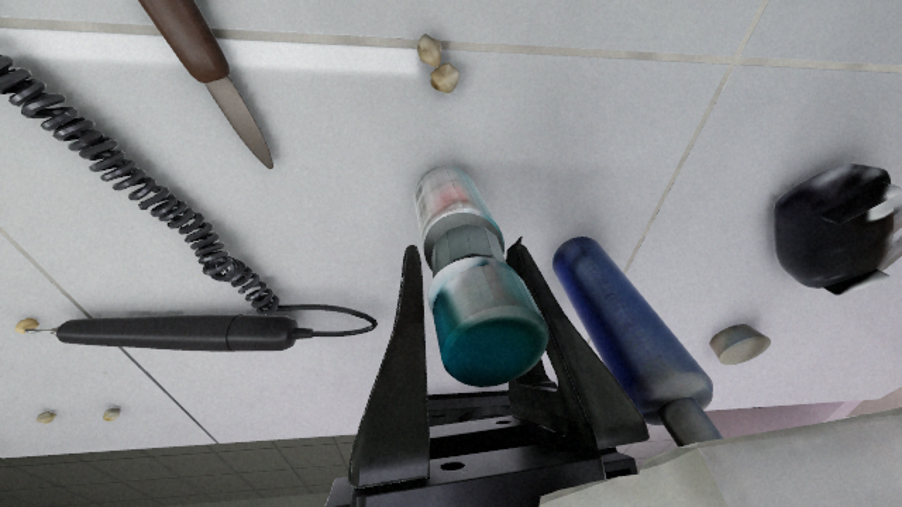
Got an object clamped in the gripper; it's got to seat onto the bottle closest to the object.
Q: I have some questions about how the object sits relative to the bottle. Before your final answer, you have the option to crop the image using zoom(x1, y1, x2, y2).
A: zoom(380, 220, 560, 400)
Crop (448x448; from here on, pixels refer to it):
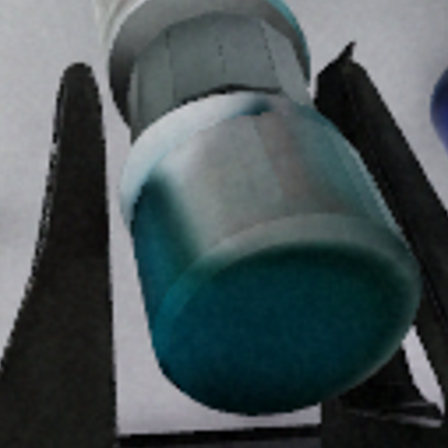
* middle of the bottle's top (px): (231, 161)
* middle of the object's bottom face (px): (237, 201)
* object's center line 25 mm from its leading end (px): (277, 350)
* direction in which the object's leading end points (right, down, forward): [-0.14, -0.63, 0.77]
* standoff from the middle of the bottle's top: 8 mm
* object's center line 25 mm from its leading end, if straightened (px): (266, 347)
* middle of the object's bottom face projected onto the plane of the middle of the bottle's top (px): (229, 165)

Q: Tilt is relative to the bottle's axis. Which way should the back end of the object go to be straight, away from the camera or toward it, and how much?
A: Toward the camera, 3 degrees.

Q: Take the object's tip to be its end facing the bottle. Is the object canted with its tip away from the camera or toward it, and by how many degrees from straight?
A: Tip toward the camera, 3°
